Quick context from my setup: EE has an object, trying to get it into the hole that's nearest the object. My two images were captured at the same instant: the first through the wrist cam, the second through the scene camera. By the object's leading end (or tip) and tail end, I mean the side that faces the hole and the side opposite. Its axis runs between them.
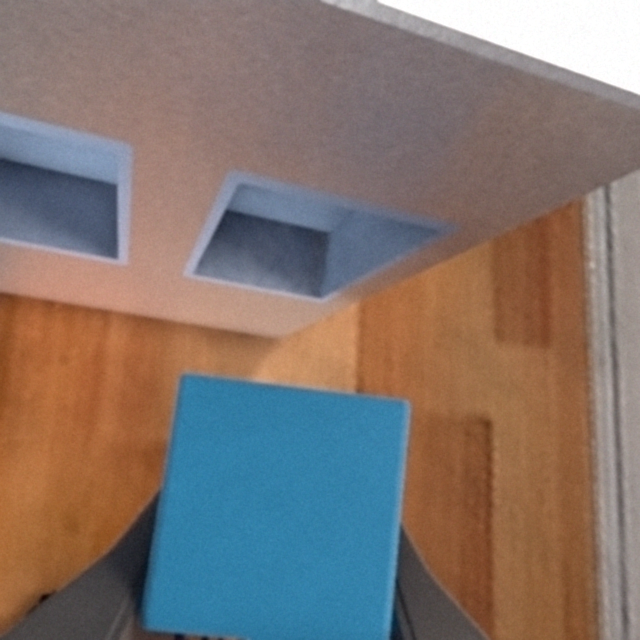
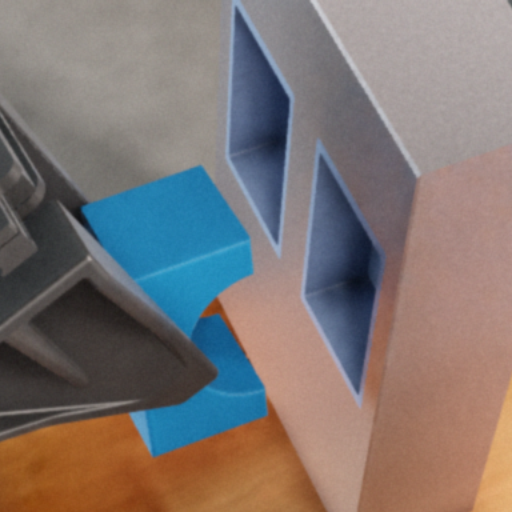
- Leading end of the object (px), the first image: (290, 396)
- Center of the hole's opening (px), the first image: (291, 256)
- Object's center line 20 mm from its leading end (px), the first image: (275, 514)
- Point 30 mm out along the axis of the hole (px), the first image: (271, 405)
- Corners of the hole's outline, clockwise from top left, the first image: (239, 181), (441, 230), (321, 299), (191, 274)
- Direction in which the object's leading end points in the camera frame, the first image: [0.12, -0.98, 0.18]
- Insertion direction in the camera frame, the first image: [0.12, -0.97, 0.19]
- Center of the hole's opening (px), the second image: (339, 278)
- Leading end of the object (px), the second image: (235, 292)
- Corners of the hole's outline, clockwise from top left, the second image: (319, 151), (381, 258), (358, 396), (304, 296)
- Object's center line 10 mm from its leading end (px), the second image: (196, 306)
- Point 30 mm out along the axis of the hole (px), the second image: (227, 317)
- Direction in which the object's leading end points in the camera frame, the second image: [0.93, -0.33, 0.14]
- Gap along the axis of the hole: 28.5 mm
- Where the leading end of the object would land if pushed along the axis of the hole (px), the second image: (344, 255)
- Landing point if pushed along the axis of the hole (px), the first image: (310, 243)
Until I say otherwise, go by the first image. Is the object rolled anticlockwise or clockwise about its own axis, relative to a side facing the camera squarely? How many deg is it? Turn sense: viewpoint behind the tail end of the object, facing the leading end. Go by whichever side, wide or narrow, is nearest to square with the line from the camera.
Clockwise, 1°
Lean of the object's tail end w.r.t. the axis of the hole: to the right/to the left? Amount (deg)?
0°
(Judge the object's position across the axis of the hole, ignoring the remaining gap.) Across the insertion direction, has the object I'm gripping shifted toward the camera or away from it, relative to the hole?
It has shifted toward the camera.
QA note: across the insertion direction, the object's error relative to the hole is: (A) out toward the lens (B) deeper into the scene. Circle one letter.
A
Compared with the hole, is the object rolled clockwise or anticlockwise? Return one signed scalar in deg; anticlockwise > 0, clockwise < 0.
+14
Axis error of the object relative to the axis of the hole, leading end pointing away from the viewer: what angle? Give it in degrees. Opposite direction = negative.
-1
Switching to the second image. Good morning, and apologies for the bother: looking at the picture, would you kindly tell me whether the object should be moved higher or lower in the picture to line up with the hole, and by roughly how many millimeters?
Lower, by 5.0 mm
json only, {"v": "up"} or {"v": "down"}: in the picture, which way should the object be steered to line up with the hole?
{"v": "down"}
